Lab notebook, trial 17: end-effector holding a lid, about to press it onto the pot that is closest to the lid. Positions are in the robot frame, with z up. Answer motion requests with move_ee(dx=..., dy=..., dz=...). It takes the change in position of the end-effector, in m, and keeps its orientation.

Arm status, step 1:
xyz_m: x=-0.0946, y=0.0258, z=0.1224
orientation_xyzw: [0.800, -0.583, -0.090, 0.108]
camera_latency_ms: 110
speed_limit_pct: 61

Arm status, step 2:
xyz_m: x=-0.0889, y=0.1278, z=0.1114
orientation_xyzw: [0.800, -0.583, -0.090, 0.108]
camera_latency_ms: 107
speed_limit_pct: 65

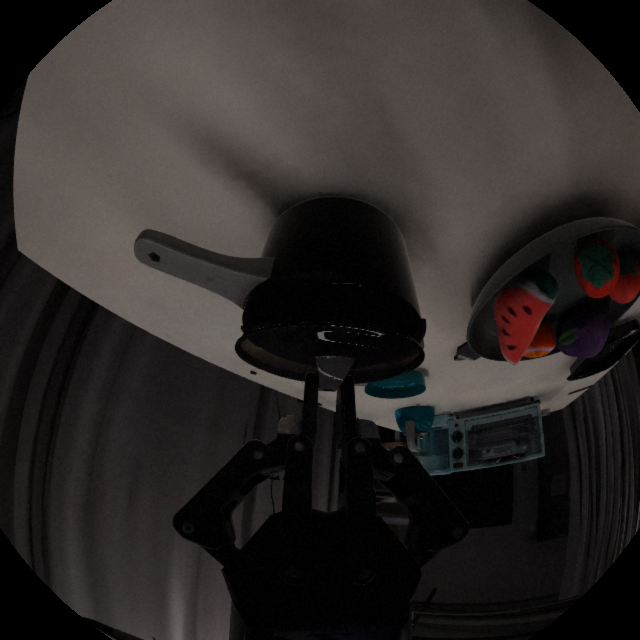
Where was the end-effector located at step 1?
x=-0.0946, y=0.0258, z=0.1224

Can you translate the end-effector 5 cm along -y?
move_ee(dx=0.0000, dy=-0.0500, dz=0.0000)
